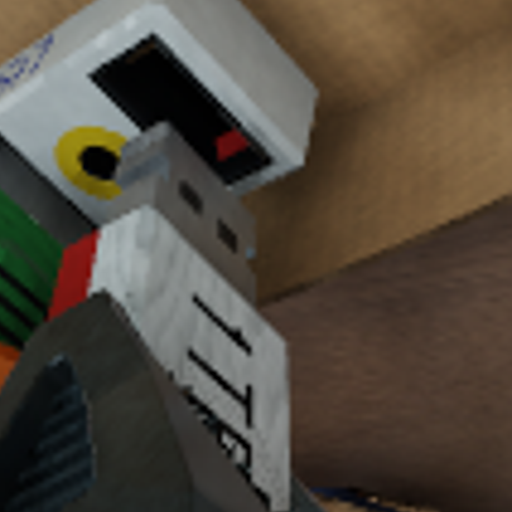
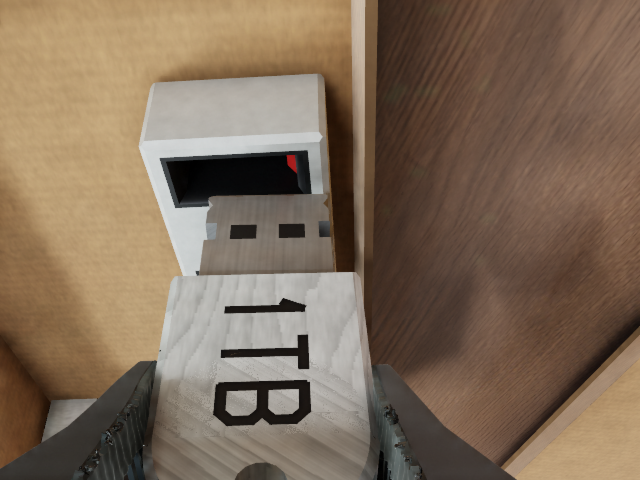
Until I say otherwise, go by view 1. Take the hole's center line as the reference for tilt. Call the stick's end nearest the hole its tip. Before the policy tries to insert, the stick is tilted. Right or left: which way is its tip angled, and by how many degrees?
Left, 8 degrees
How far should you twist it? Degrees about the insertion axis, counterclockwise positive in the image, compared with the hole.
+4
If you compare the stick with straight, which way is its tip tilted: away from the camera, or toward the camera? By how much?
Away from the camera, 8 degrees
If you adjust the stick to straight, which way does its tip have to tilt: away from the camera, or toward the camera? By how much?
Toward the camera, 8 degrees
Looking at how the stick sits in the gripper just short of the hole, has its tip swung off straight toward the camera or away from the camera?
Its tip has swung 8° away from the camera.
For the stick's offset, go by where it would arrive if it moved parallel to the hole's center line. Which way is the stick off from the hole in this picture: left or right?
right
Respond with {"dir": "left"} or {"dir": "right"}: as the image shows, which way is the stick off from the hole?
{"dir": "right"}
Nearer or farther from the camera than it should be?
farther
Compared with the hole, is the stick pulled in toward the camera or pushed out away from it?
Pushed out
